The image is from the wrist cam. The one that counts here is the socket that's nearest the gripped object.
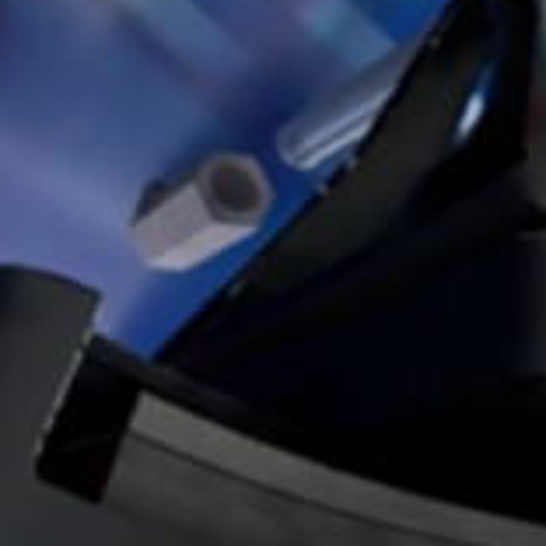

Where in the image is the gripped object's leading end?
(294, 149)
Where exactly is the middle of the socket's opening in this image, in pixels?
(234, 189)
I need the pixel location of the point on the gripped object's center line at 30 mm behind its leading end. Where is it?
(372, 98)
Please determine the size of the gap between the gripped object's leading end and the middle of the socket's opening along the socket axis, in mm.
21 mm
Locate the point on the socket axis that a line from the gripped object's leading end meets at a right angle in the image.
(278, 158)
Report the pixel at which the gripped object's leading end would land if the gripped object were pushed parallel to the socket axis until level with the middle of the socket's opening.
(249, 180)
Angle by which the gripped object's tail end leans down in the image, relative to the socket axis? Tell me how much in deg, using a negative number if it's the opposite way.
1.7
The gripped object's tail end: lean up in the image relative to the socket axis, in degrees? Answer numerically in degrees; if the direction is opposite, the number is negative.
-1.7
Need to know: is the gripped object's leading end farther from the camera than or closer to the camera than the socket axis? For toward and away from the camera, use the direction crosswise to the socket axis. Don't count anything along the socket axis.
farther
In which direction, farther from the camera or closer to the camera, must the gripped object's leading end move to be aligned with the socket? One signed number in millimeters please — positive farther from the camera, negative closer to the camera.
-5
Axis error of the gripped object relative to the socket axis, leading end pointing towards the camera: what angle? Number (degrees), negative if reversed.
-2.1
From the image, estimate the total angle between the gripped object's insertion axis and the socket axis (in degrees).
2.6°
